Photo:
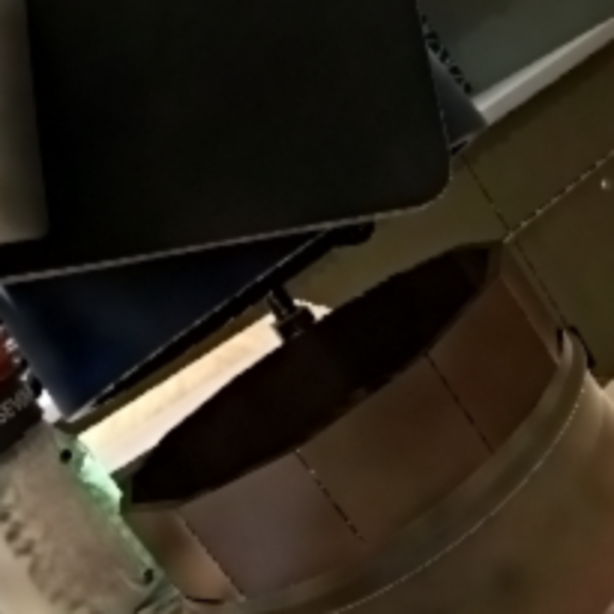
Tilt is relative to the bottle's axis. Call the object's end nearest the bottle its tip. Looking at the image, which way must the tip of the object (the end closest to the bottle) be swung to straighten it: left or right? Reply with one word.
left
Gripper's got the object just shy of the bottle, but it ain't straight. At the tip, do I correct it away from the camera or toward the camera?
Away
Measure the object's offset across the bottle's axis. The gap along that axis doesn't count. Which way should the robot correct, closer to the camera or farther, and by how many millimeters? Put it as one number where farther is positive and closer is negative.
-4.1 mm
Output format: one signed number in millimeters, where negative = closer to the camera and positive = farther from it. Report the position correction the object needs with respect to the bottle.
-4.1
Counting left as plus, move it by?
2.9 mm
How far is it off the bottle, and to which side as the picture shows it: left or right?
2.9 mm to the right
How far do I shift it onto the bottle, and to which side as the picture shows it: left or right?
2.9 mm to the left
